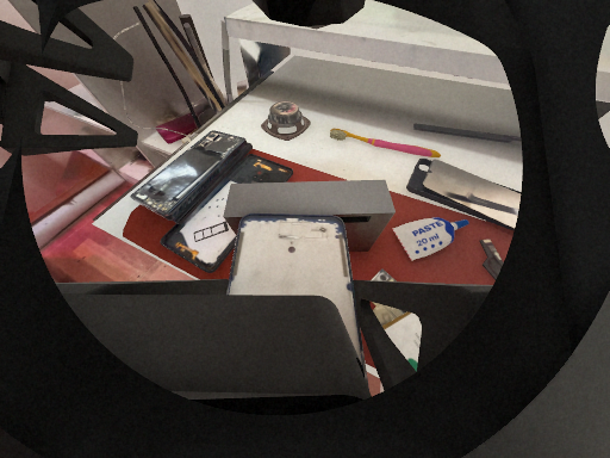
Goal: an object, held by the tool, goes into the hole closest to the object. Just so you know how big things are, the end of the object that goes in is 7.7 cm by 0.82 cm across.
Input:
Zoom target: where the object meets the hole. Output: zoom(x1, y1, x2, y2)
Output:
zoom(110, 60, 410, 360)
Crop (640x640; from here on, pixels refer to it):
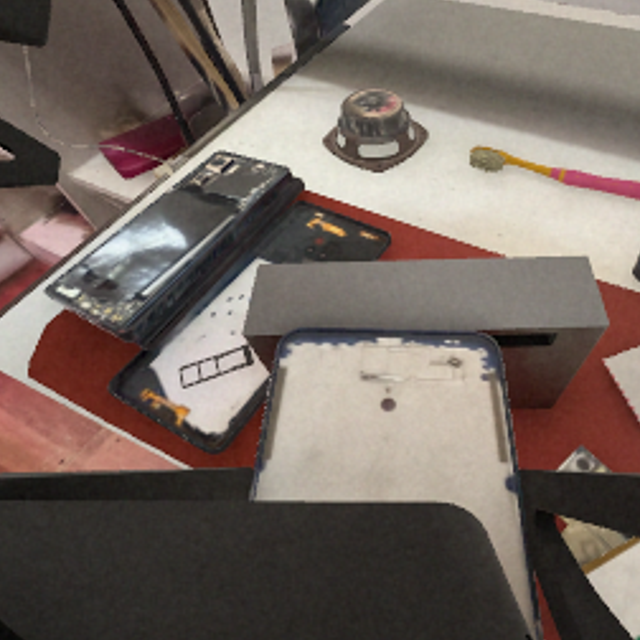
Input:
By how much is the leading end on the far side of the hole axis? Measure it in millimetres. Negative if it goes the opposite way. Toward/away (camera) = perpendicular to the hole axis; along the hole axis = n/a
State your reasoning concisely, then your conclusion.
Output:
Leading end at x=391, y=334, hole at x=457, y=342
Gap along the axis ≈ 6.3 mm
Pushed straight in, it lands at x=391, y=320
Its miss has a component of 24.8 px nearer to the camera
Scale that way ≈ 1.46 px/mm
Offset = 24.8 / 1.46 = 17.0 mm
Answer: -17.0
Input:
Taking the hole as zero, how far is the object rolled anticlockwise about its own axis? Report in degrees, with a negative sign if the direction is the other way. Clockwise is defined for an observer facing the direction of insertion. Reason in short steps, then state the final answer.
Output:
Across its leading end, its midline runs from x=293, y=332 to x=485, y=336
Matched to the hole, that would run from x=295, y=336 to x=486, y=331
So it's rolled about 5° clockwise
Answer: -5
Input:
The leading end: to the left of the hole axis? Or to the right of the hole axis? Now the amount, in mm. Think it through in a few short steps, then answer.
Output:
Leading end at x=391, y=334, hole at x=457, y=342
Gap along the axis ≈ 6.3 mm
Pushed straight in, it lands at x=391, y=320
Its miss has a component of 65.4 px to the left
Scale that way ≈ 2.6 px/mm
Offset = 65.4 / 2.6 = 25.2 mm
Answer: 25.2 mm left
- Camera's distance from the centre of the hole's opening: 16.4 cm
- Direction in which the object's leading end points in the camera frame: [-0.02, -0.86, 0.51]
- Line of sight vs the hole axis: 58°
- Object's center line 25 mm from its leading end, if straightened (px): x=390, y=397
